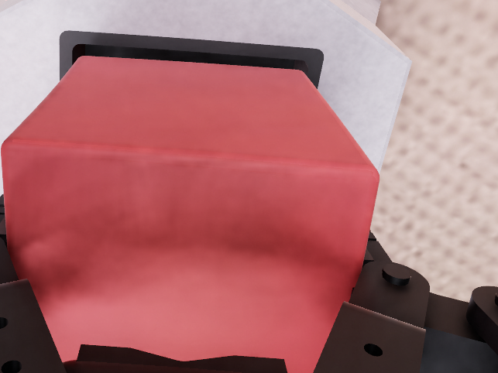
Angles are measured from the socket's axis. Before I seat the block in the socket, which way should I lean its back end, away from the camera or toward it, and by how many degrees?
Away from the camera, by 6.2 degrees.

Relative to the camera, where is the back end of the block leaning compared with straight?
Toward the camera

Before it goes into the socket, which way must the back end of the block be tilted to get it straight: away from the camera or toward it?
The back end must be tilted 6.2° away from the camera.

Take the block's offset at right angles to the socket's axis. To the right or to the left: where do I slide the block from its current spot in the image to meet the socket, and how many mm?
To the left, 1 mm

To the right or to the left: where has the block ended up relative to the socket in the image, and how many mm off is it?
To the right, 1 mm

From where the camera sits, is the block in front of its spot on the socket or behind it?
in front
